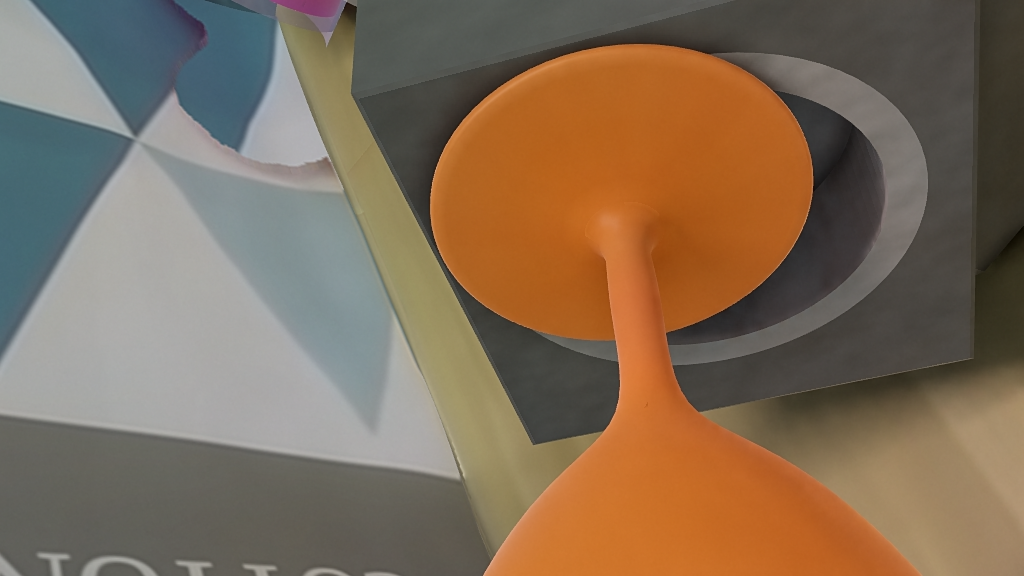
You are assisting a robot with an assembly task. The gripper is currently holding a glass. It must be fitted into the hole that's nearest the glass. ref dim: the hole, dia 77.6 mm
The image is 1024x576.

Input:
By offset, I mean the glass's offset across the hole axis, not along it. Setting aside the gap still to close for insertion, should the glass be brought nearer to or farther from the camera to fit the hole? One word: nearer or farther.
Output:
farther

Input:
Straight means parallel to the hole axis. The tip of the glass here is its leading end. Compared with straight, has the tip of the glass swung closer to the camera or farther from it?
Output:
farther

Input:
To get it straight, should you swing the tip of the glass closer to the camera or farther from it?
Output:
closer

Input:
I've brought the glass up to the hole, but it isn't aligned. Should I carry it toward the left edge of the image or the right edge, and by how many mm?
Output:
The right edge, 15 mm
